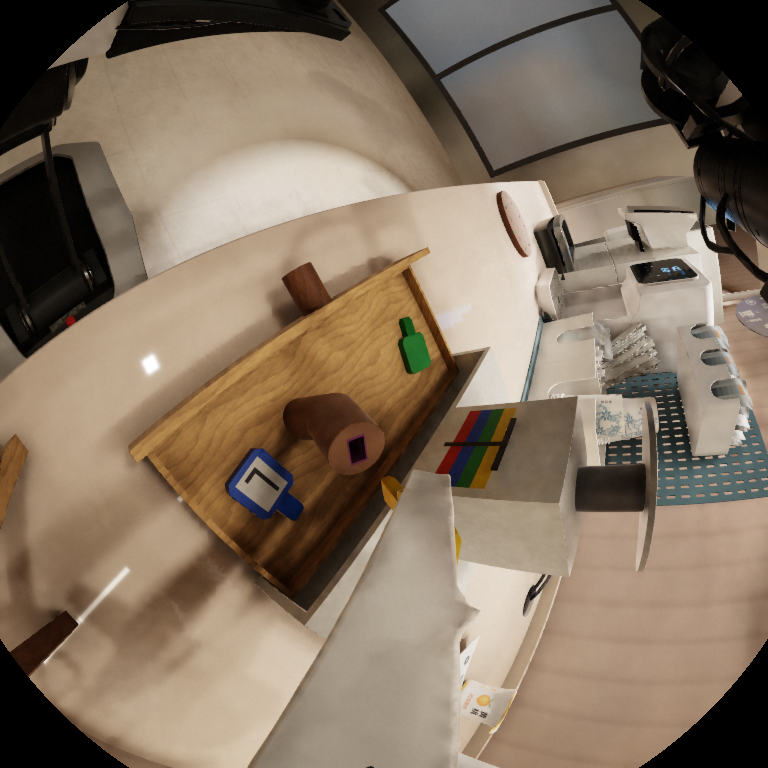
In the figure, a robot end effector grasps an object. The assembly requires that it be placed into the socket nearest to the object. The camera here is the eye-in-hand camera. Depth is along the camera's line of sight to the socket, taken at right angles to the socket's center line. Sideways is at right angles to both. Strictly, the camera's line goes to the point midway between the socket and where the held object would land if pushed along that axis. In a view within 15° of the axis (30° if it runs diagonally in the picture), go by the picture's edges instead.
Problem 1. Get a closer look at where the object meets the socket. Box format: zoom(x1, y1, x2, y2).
zoom(320, 420, 430, 530)
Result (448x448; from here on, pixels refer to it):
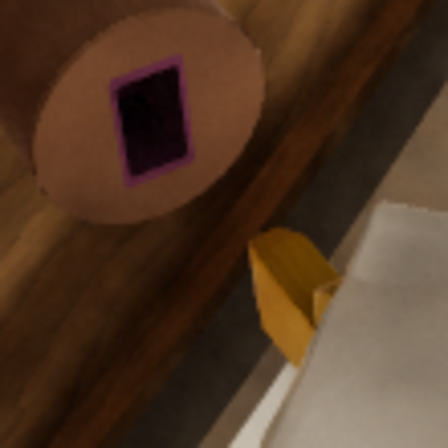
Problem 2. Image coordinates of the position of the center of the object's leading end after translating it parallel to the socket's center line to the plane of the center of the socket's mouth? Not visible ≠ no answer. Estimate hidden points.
(183, 161)
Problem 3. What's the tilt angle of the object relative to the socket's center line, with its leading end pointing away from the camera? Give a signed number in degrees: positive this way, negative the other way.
1
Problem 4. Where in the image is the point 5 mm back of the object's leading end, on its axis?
(295, 297)
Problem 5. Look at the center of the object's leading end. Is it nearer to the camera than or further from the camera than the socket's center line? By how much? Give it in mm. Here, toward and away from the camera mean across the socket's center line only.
6.7 mm further
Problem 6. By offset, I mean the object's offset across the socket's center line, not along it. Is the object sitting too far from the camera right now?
Yes
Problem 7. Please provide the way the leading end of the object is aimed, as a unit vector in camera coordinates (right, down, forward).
[-0.50, -0.39, 0.78]
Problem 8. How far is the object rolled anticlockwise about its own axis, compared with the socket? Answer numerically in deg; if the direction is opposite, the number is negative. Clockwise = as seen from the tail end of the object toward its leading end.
2
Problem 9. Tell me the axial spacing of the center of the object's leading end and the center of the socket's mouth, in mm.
15.9
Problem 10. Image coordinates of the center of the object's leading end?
(266, 262)
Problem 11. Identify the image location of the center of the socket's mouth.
(153, 123)
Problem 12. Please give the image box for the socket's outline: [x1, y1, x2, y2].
[115, 64, 188, 179]
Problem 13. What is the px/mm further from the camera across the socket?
7.6
